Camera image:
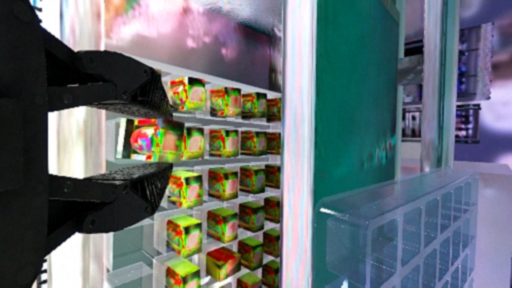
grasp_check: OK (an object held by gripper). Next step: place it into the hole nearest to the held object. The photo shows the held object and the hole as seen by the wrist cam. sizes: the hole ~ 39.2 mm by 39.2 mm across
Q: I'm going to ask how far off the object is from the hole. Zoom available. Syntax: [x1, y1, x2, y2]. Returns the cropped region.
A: [80, 90, 190, 200]
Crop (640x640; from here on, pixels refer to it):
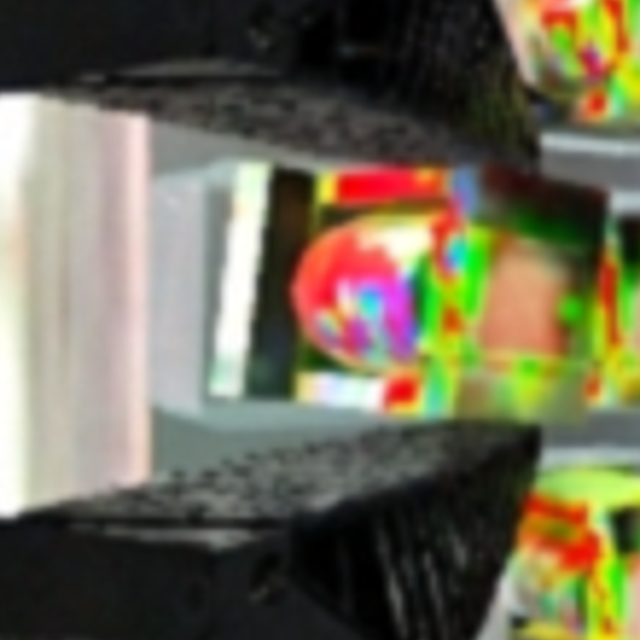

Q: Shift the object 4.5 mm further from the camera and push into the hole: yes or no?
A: No. Tilt the object's tail end 6° nearer to the camera, pivoting on its leading end. Turn it 6° anticlockwise, as seen from its tail end. Then make that move, and guide it straight in.

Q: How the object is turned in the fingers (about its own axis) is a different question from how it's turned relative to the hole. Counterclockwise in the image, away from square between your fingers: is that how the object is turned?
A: No

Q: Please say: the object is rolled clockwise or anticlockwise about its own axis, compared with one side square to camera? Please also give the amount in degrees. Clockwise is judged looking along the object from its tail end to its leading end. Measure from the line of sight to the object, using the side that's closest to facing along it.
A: Clockwise, 6°

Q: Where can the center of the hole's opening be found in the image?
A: (345, 298)

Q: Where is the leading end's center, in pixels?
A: (329, 294)

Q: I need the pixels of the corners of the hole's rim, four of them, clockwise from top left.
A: (205, 156), (473, 178), (467, 421), (199, 434)

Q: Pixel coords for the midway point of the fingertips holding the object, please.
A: (511, 297)

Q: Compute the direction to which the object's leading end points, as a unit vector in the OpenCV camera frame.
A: [-0.80, -0.02, 0.60]

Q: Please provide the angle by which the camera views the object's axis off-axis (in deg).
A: 27°

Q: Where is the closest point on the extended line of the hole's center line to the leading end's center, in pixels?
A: (360, 299)

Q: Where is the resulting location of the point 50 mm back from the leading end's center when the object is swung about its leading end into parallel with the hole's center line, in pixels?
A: (485, 303)

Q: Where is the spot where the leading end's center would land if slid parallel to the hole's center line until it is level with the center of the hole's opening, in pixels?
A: (315, 294)
